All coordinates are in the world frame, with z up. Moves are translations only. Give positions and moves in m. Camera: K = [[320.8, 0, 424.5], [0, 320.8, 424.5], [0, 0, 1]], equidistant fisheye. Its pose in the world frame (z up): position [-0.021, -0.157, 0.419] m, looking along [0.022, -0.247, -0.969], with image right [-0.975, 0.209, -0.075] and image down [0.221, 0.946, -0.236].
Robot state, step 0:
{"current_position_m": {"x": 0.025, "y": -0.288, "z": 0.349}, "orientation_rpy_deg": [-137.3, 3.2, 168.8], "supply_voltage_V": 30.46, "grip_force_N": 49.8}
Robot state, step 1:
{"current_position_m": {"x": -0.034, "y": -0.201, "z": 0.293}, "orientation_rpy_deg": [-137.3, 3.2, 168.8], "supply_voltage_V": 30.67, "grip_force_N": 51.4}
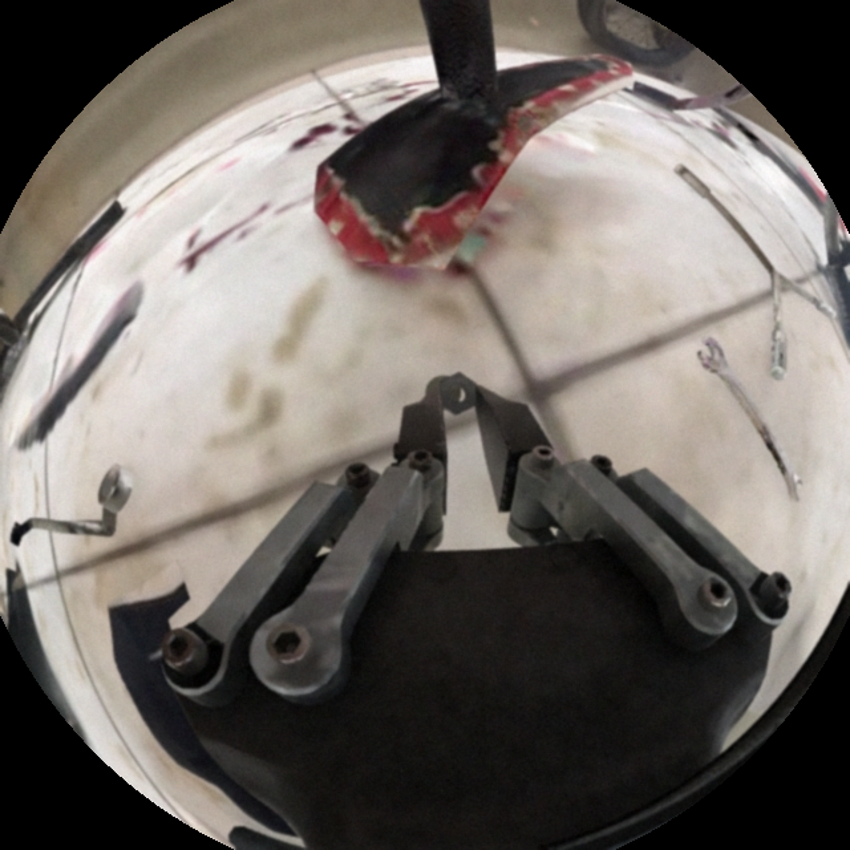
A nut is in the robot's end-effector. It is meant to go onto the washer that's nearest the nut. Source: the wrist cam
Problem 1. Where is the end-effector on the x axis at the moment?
-0.034 m
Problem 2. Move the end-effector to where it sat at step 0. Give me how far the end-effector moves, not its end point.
{"x": 0.059, "y": -0.087, "z": 0.056}
